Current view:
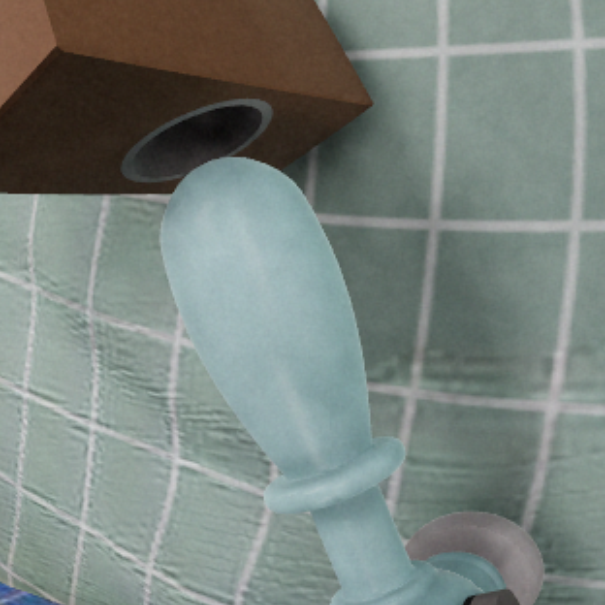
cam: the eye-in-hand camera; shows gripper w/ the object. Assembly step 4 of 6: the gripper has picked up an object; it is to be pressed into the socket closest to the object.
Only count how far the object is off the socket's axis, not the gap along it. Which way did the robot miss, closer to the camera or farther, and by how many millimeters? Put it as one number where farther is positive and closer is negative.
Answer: -15 mm
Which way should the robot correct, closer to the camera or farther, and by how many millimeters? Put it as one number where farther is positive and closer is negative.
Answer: +15 mm
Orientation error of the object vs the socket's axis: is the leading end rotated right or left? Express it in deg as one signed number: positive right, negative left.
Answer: 1
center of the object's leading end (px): (209, 165)
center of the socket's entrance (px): (198, 144)
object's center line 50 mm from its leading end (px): (302, 397)
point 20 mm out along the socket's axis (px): (230, 221)
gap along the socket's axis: 11 mm
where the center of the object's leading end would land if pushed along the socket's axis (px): (190, 120)
